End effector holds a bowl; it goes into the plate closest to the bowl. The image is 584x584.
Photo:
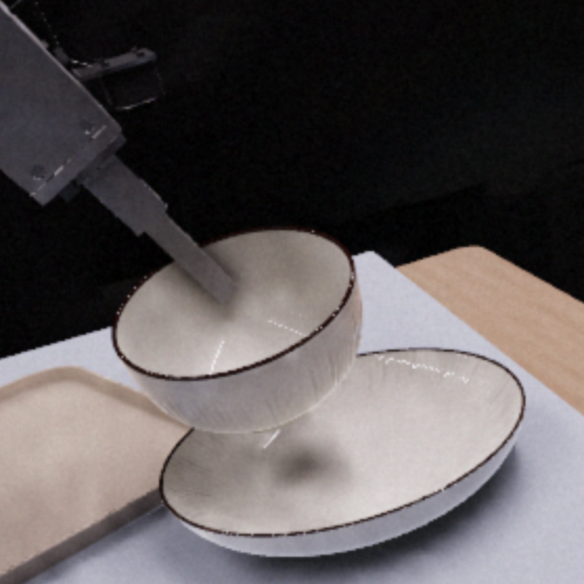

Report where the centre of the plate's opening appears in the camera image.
[342, 426]
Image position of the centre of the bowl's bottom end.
[274, 396]
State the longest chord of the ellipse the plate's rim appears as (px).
371
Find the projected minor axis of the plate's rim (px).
160
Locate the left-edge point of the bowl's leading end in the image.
[223, 414]
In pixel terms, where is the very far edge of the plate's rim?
[319, 364]
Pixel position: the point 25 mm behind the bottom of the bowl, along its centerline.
[259, 359]
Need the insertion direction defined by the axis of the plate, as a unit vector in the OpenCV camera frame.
[0.20, 0.88, 0.43]
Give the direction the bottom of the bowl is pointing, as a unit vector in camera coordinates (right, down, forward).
[0.18, 0.73, 0.66]
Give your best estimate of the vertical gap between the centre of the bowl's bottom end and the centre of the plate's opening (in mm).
10.1
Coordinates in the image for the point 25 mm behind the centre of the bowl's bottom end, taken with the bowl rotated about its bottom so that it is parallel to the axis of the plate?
[260, 352]
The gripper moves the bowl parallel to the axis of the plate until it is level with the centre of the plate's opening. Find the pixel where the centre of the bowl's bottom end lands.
[280, 414]
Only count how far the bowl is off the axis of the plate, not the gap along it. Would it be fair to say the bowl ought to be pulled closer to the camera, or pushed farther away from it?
pulled
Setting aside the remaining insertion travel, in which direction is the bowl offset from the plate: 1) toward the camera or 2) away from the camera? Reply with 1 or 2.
2
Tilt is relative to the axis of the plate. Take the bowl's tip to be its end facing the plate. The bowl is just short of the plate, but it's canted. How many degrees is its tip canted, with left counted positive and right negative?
-3°
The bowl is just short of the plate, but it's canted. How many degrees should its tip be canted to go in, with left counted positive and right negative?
+3°
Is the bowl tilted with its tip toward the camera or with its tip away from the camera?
It's tilted 16° with its tip away from the camera.
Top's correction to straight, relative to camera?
16° away from the camera.
